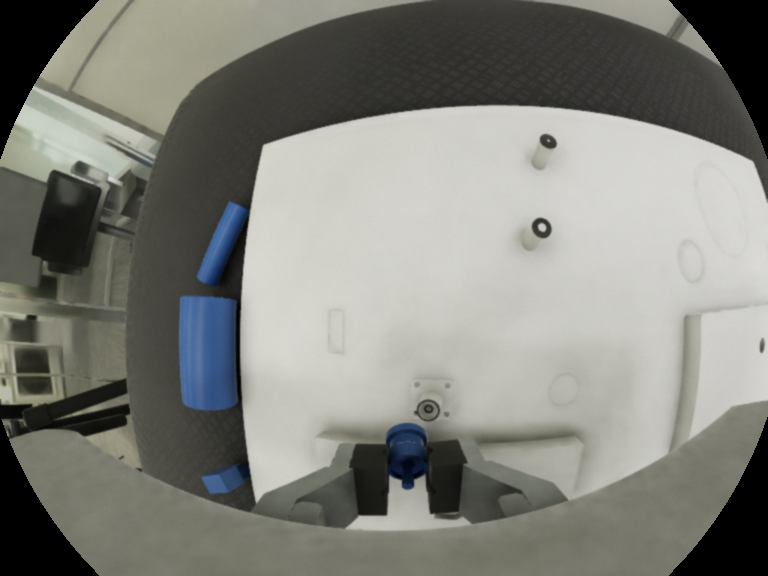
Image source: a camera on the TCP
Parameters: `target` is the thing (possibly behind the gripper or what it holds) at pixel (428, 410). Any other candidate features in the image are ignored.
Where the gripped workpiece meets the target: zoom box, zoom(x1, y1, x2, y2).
zoom(320, 360, 480, 520)
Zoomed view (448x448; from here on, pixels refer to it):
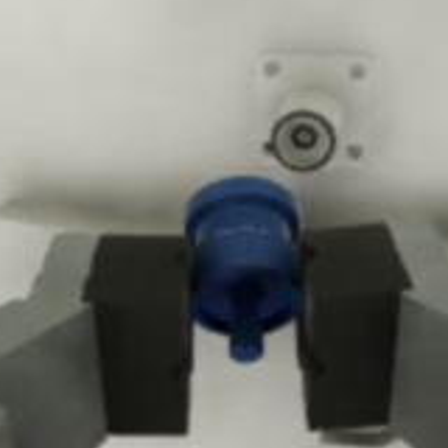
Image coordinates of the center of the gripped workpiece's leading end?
[241, 215]
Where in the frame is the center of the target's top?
[302, 142]
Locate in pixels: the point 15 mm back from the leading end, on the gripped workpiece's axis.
[245, 305]
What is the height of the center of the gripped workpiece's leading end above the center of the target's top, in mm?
5
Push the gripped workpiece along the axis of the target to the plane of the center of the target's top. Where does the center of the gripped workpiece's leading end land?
[248, 201]
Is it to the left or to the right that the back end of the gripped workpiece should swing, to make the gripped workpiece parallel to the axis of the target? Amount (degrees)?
18° left
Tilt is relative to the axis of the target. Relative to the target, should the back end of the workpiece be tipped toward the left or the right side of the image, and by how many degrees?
Toward the left side, 18 degrees
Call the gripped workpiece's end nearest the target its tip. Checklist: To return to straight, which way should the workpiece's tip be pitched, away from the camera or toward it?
The tip should be pitched 17° away from the camera.
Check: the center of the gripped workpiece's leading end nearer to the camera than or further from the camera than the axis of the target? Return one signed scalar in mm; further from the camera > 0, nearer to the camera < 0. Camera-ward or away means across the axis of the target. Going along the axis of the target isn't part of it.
11
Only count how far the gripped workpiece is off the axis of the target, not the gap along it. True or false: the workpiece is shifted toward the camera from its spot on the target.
False
